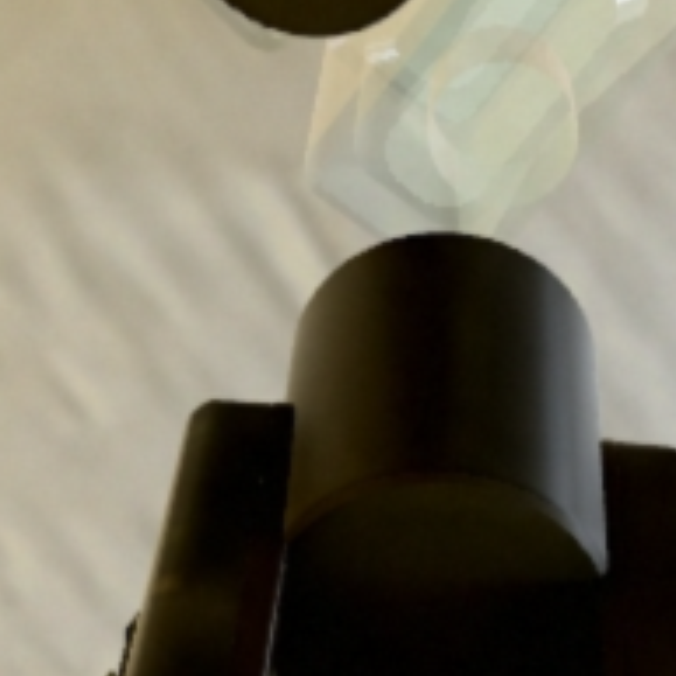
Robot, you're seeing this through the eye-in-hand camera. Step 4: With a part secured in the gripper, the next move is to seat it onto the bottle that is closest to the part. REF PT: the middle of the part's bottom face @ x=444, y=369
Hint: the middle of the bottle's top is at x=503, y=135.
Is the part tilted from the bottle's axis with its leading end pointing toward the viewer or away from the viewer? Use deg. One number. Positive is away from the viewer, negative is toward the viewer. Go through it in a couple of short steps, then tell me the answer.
If it were straight, the part would be seen about 23° from end-on
It's seen about 30° from end-on
Its back end leans 30 - 23 = 7° away from the viewer, so its leading end points toward the viewer
=> -7
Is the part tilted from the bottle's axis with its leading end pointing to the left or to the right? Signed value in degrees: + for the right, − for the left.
1
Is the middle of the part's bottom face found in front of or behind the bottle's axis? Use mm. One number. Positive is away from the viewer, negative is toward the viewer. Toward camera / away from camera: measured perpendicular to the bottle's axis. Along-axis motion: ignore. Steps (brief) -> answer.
Leading end at x=444, y=369, bottle at x=503, y=135
Gap along the axis ≈ 49.0 mm
Pushed straight on, it lands at x=445, y=137
Its miss has a component of 0.2 px away from the viewer
Scale that way ≈ 11.75 px/mm
Offset = 0.2 / 11.75 = 0.0 mm
=> 0.0
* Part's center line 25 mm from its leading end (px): x=437, y=604
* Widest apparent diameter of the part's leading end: 305 px
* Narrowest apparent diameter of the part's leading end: 262 px
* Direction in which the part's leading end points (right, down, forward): [-0.05, -0.58, 0.81]
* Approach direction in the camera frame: [-0.07, -0.47, 0.88]
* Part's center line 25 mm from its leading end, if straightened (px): x=444, y=554
